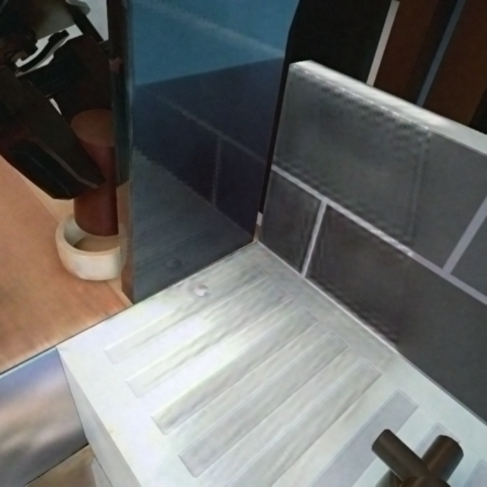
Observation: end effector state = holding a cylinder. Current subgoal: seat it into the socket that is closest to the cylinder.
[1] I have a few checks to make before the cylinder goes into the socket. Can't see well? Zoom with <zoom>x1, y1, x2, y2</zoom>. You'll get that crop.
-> <zoom>0, 70, 240, 310</zoom>
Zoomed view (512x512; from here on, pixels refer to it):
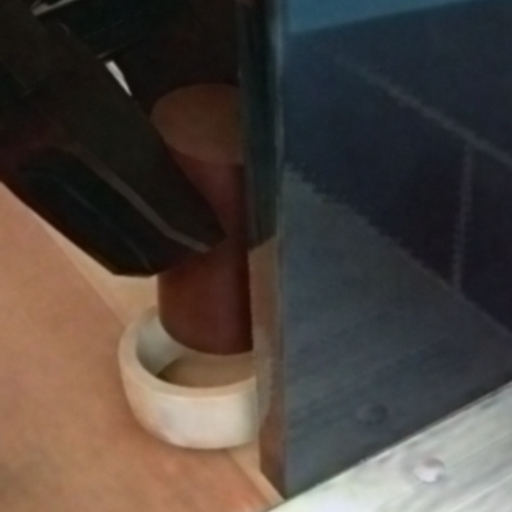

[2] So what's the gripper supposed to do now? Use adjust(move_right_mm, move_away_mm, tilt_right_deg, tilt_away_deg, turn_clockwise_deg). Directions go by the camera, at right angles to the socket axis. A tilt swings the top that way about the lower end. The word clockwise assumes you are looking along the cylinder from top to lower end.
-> adjust(-2.9, -1.7, -7, 8, 0)
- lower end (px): (221, 313)
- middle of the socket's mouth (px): (212, 339)
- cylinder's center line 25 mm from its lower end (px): (224, 228)
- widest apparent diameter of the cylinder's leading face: 125 px
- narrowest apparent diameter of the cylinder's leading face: 82 px
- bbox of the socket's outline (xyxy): [136, 297, 285, 386]
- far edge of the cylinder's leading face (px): (216, 273)
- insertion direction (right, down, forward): [-0.11, 0.75, 0.65]
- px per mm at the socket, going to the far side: 2.7
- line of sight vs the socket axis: 51 degrees
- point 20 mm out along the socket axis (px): (201, 268)
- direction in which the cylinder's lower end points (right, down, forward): [-0.27, 0.67, 0.69]
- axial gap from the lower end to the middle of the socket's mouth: 5.9 mm
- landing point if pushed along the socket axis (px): (224, 333)
